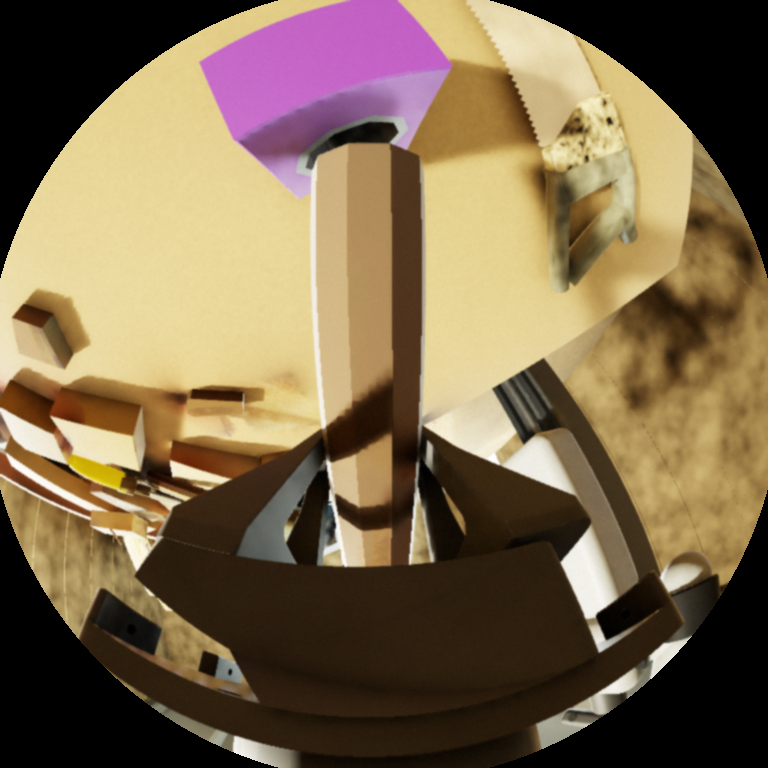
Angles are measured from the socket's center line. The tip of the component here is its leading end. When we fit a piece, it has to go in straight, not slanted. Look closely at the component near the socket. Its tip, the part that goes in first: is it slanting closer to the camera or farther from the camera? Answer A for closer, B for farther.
B
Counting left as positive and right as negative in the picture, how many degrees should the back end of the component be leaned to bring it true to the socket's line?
-22°
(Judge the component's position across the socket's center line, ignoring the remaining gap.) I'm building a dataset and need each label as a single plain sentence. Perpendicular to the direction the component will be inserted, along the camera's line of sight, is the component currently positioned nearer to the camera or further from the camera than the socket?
It is positioned nearer to the camera.
